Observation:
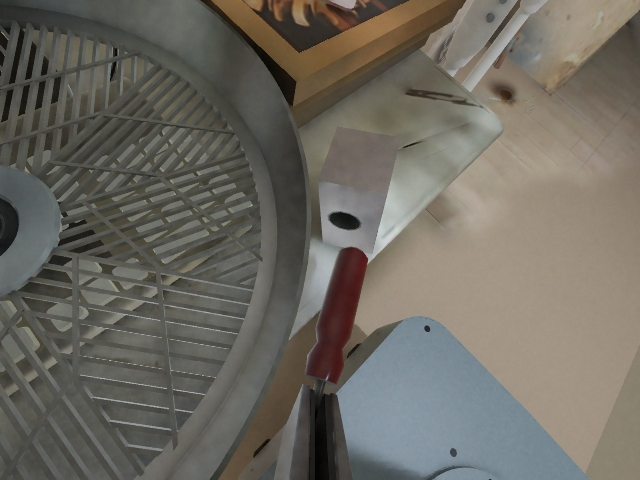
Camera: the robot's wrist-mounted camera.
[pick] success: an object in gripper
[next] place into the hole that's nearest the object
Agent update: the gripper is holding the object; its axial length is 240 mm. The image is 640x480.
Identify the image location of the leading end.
(353, 252)
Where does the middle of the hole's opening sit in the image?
(344, 221)
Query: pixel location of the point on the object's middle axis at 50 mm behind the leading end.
(334, 325)
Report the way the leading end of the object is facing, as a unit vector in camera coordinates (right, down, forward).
[0.27, -0.82, 0.50]
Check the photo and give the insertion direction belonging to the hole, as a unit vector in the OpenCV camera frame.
[0.28, -0.86, 0.43]
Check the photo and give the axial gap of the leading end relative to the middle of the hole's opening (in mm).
19.1 mm
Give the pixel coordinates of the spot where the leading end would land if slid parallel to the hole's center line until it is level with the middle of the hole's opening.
(360, 227)
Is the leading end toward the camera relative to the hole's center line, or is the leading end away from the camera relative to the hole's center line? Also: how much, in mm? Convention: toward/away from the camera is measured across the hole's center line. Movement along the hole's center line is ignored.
Away, 2.5 mm
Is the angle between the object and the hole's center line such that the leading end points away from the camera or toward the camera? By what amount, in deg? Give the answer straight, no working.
Away, 5 deg
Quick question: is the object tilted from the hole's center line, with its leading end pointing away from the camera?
Yes
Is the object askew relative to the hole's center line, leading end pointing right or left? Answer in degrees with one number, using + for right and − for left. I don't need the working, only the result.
0
